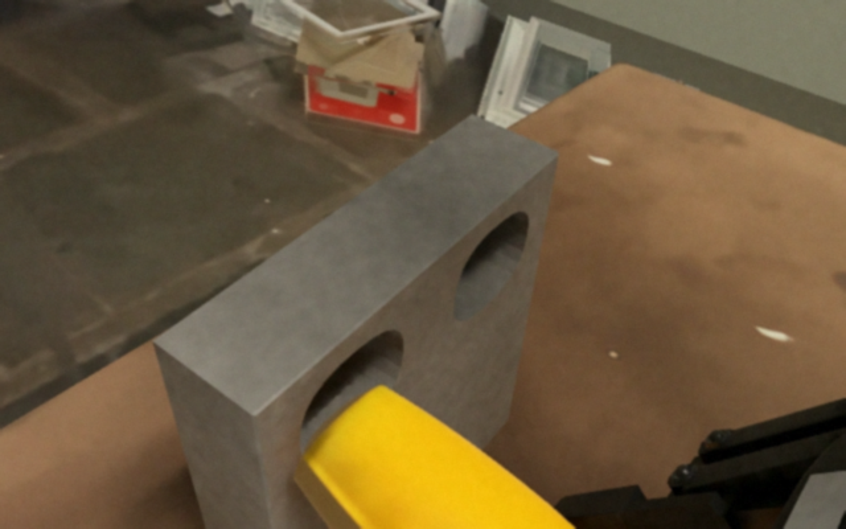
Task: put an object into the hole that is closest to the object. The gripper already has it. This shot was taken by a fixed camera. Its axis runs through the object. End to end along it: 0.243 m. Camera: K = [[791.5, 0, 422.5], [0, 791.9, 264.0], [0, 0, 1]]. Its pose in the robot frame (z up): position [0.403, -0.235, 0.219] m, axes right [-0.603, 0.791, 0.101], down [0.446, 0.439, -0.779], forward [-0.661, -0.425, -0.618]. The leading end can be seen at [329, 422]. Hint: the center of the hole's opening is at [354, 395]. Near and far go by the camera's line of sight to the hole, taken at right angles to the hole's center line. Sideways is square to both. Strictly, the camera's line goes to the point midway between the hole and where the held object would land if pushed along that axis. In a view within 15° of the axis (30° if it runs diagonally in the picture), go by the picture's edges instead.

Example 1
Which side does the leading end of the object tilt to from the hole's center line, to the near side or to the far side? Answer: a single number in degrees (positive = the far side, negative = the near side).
-11
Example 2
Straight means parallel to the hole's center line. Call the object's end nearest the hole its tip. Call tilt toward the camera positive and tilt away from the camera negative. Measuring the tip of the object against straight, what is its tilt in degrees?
+11°
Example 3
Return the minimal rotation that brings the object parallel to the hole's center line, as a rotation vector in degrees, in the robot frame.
[13, 0, 0]
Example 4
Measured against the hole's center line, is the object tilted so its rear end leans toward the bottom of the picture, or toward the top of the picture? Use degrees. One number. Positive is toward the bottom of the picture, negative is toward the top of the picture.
7
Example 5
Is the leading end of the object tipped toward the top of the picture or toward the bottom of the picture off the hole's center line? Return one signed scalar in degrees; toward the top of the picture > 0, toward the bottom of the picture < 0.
7
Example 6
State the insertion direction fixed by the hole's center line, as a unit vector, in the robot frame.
[0.00, -1.00, 0.00]
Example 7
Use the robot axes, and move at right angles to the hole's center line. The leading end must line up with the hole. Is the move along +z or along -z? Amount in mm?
-z, 3 mm
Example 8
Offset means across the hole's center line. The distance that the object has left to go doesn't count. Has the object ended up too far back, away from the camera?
No
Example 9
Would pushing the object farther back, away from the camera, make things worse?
No
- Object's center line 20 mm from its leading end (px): [405, 492]
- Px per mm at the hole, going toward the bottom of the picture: 4.9
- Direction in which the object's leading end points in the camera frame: [-0.75, -0.61, 0.28]
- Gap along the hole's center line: 3 mm
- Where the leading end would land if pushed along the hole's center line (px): [319, 415]
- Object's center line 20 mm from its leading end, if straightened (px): [409, 479]
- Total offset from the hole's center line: 11 mm
